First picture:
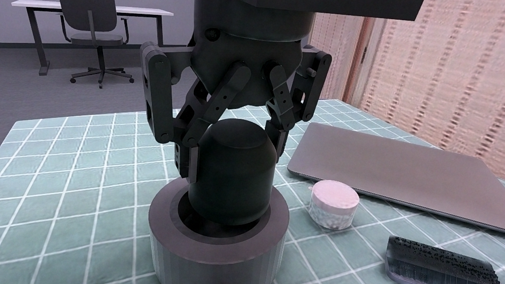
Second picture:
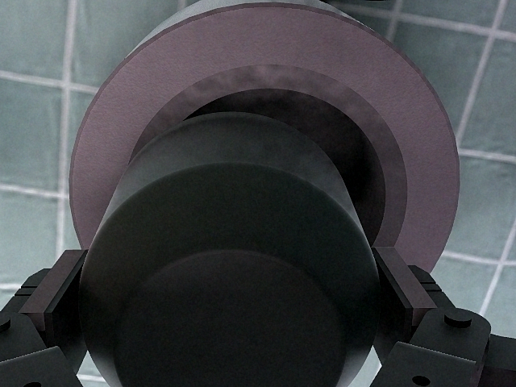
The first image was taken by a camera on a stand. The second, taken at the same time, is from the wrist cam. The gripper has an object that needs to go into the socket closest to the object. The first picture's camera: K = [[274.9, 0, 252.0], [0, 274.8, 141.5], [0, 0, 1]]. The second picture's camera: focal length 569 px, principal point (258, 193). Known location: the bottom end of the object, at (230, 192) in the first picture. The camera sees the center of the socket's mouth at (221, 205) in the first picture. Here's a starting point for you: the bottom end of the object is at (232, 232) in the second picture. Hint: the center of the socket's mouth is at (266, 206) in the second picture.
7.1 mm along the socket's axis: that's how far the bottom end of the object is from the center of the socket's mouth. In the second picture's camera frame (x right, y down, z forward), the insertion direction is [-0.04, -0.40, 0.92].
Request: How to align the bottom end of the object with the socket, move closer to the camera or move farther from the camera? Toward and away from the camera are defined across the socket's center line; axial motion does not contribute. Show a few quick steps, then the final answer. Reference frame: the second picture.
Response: The second picture: leading end at (232, 232), socket at (266, 206)
The first picture: leading end at (230, 192), socket at (221, 205)
Let g be the gap along the axis, d the offset away from the second picture's camera, and s the offset to the right in the second picture
s ≈ -11.4 mm
In the second picture it looks 6.7 mm out along the axis: 0.42 g + 0.9 d + 0.07 s = 6.7
In the first picture it looks 11.8 mm out along the axis: 0.76 g + 0.57 d - 0.32 s = 11.8
Solving: g = 6.9 mm, d = 5.1 mm
=> closer

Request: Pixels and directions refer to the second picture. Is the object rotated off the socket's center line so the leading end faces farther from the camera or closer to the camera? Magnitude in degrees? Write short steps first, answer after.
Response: Leading end at (232, 232)
50 mm back along its center line: (231, 311)
If it were straight, that would be at (232, 331)
The difference has a component of 19.5 px closer to the camera
At about 3.59 px/mm, that's 19.5 / 3.59 = 5.4 mm
Its rear end leans asin(5.4 / 50) = 6° that way, so its leading end points farther from the camera
=> 6° farther
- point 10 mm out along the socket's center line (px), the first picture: (221, 196)
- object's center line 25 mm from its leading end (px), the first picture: (232, 172)
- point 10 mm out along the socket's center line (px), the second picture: (268, 220)
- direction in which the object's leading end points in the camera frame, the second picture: [-0.04, -0.30, 0.95]
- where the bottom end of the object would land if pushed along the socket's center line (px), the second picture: (232, 222)
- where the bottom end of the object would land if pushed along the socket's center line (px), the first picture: (229, 198)
